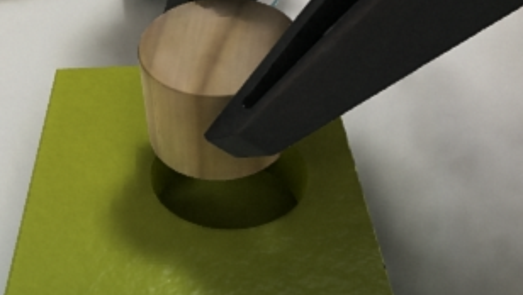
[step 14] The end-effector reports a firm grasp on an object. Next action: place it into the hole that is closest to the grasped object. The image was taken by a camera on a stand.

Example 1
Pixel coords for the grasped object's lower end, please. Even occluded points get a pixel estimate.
[219, 129]
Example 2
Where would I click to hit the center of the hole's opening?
[228, 172]
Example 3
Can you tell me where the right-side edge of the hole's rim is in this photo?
[308, 173]
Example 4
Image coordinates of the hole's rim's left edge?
[150, 170]
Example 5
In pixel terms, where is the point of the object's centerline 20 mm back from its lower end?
[219, 49]
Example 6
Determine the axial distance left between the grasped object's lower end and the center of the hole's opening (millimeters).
9 mm
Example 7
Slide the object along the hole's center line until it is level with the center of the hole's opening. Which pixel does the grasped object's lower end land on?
[218, 161]
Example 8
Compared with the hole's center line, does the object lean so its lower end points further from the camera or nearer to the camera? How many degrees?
further, 5°
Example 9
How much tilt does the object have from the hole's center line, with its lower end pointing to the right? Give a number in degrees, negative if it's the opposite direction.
1
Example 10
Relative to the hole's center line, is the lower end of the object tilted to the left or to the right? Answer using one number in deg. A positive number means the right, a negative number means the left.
1
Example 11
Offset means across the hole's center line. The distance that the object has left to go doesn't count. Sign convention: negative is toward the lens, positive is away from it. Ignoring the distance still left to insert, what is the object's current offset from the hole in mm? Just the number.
4
